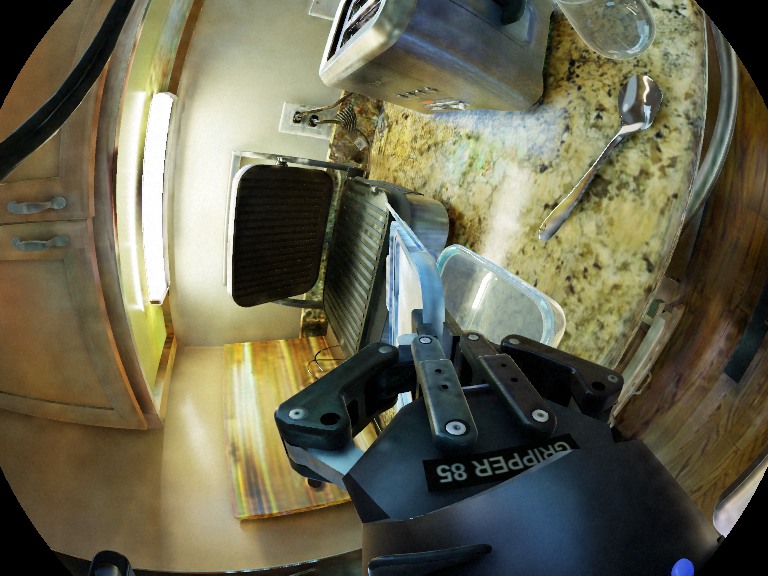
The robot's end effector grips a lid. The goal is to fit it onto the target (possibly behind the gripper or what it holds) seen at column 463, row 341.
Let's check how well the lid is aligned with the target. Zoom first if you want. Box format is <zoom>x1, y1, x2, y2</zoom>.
<zoom>250, 90, 690, 530</zoom>
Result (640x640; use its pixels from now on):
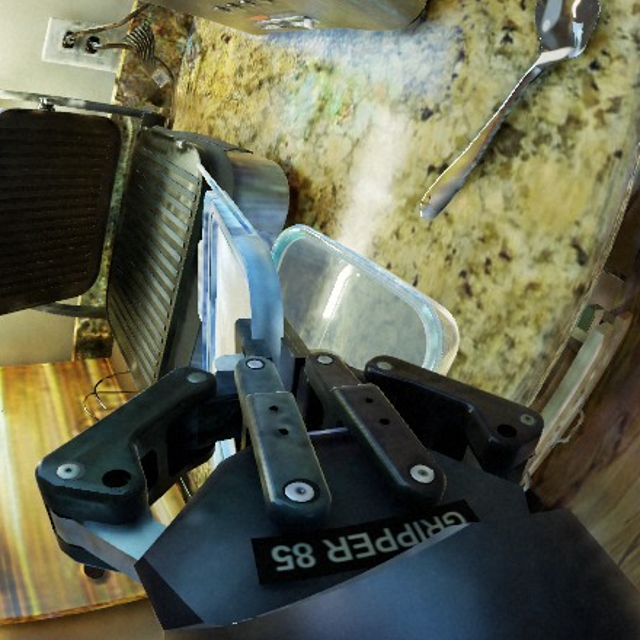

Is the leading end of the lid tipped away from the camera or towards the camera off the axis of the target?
towards

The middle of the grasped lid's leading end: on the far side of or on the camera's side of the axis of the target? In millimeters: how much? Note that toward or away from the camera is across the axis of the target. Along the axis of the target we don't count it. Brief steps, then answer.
Leading end at [236, 353], target at [310, 365]
Gap along the axis ≈ 63.6 mm
Pushed straight on, it lands at [314, 346]
Its miss has a component of 5.3 px towards the camera
Scale that way ≈ 0.99 px/mm
Offset = 5.3 / 0.99 = 5.4 mm
Answer: camera's side, 5.4 mm

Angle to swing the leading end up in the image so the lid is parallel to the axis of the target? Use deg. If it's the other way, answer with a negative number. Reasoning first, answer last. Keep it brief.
Leading end at [236, 353]
20 mm back along its center line: [202, 355]
If it were straight, that would be at [206, 355]
The difference has a component of 0.9 px up in the image
At about 1.73 px/mm, that's 0.9 / 1.73 = 0.5 mm
Its back end leans asin(0.5 / 20) = 1° that way, so its leading end points down in the image
Answer: 1

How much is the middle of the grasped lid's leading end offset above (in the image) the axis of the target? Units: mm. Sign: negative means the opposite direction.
12.4

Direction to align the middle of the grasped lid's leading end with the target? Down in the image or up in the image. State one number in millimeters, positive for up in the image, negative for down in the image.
-12.4

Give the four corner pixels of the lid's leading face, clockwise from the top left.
[219, 182], [291, 278], [250, 556], [215, 380]

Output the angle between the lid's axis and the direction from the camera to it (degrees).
81°

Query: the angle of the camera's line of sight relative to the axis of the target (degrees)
47°
